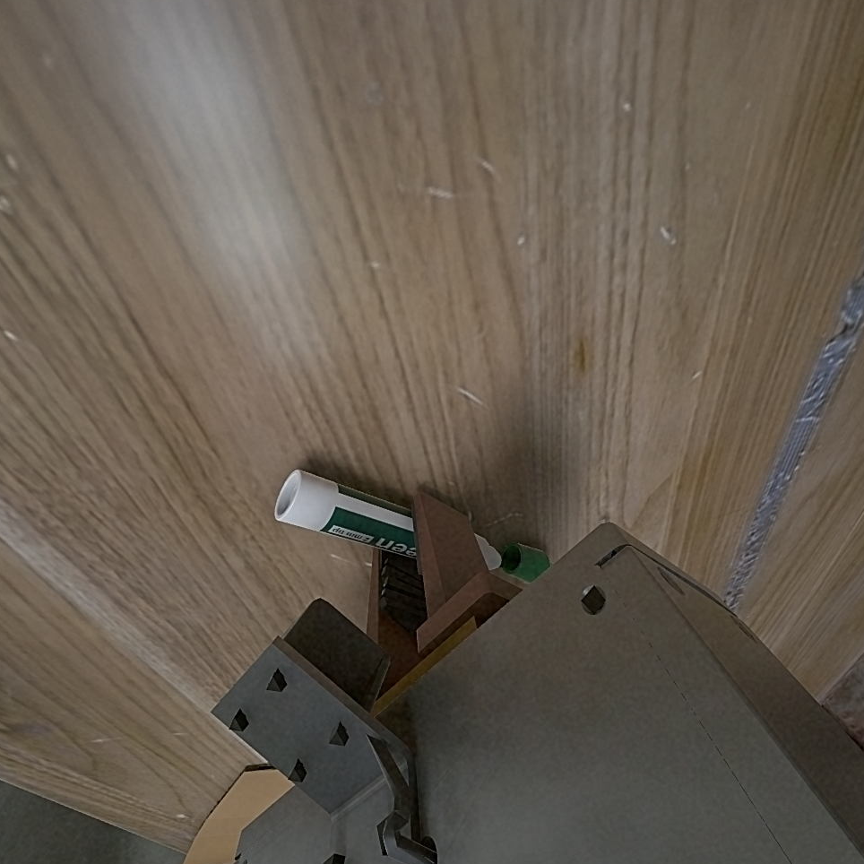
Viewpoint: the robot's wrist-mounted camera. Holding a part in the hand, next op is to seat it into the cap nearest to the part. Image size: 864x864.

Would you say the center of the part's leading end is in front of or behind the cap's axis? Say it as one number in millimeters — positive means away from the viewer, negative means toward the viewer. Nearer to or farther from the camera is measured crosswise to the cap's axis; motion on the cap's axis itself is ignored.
1.7
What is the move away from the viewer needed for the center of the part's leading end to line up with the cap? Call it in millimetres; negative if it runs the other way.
-1.7
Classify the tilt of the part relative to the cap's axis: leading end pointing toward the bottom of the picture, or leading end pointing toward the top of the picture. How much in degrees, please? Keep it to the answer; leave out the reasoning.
Up, 1°
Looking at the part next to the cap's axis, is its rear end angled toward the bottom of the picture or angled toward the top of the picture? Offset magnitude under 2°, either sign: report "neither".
neither
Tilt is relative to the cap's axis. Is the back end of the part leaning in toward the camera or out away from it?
toward
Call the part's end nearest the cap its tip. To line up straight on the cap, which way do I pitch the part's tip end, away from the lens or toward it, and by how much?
Toward the lens, 6°
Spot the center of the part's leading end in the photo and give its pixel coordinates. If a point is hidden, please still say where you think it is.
(505, 563)
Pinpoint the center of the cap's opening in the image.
(511, 558)
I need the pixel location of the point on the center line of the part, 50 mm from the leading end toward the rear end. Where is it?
(431, 540)
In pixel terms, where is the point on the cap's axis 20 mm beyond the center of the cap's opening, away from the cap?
(482, 547)
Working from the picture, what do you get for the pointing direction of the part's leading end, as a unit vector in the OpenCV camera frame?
[0.74, 0.40, 0.55]
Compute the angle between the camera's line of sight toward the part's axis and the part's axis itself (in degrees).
40°
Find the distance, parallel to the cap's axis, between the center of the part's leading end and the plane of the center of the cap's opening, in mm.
1.3 mm
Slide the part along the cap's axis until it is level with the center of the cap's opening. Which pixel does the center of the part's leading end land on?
(506, 564)
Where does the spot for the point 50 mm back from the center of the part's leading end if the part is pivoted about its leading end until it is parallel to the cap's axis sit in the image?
(425, 535)
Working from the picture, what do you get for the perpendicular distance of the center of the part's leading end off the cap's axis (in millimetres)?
4.0 mm
